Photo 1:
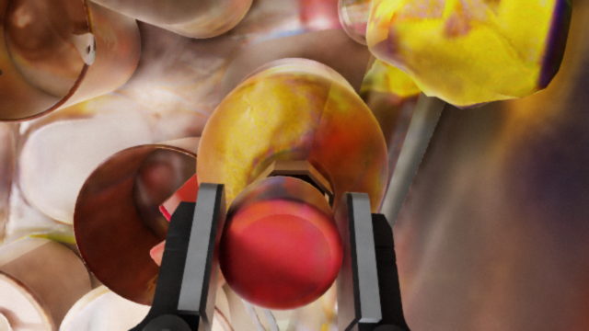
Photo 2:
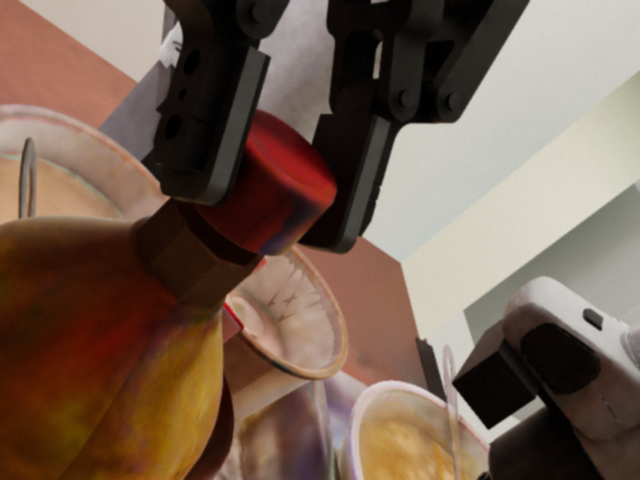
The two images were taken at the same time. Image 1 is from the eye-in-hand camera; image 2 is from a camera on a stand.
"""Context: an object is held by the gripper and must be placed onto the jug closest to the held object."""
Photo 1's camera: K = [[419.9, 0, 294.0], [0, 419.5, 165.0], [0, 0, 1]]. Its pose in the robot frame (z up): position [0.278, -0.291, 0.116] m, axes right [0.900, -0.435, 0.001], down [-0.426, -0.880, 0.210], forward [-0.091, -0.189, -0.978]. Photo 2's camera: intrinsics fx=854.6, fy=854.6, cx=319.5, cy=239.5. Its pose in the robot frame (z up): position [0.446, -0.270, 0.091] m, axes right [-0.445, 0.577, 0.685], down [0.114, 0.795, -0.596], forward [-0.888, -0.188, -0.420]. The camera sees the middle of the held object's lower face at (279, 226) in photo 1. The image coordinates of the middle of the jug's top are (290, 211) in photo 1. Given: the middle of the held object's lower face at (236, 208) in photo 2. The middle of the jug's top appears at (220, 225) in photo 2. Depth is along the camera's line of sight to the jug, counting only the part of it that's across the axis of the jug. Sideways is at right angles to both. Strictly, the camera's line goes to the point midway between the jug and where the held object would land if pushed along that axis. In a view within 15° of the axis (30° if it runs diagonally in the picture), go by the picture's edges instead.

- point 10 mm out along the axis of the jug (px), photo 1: (290, 221)
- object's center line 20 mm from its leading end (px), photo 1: (281, 256)
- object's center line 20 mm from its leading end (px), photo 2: (281, 154)
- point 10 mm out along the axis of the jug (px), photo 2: (245, 202)
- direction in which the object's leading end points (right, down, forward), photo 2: [-0.62, 0.67, 0.42]
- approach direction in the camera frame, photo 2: [-0.68, 0.60, 0.42]
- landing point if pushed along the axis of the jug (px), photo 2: (226, 217)
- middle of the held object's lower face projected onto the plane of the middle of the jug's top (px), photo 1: (280, 222)
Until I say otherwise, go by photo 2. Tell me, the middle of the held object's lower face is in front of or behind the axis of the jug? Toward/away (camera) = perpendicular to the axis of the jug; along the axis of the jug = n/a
behind
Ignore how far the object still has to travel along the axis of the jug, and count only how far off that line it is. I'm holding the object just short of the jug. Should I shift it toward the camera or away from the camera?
I should shift it toward the camera.
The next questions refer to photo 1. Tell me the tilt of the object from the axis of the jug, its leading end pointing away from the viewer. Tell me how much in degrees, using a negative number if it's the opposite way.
-4
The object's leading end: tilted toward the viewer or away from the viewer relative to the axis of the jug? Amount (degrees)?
toward, 4°
